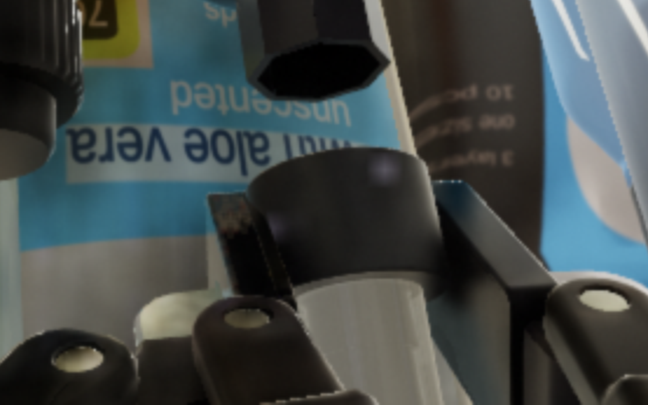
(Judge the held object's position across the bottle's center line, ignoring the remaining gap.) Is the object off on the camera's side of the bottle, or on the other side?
the other side
